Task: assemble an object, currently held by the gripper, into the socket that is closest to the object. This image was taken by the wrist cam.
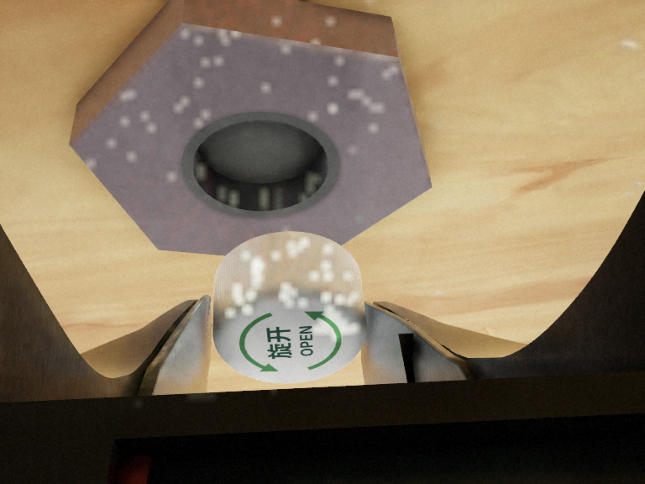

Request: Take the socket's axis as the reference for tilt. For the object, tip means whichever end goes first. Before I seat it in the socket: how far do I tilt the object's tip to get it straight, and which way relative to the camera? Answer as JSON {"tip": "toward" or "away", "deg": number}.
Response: {"tip": "toward", "deg": 9.9}
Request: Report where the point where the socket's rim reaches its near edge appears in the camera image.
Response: (258, 120)
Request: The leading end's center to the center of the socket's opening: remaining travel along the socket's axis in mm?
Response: 32.4 mm
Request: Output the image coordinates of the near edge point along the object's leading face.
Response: (287, 230)
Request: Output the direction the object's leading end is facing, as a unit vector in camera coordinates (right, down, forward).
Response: [-0.07, -0.70, 0.71]
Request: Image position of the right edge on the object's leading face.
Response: (360, 281)
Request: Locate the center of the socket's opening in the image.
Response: (261, 169)
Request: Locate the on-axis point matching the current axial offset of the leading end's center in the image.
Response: (262, 286)
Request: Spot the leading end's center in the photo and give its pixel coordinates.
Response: (287, 284)
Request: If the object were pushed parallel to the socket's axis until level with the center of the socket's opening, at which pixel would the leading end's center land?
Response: (283, 166)
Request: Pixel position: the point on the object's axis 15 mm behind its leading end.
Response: (290, 341)
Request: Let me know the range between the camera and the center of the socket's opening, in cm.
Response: 17.0 cm
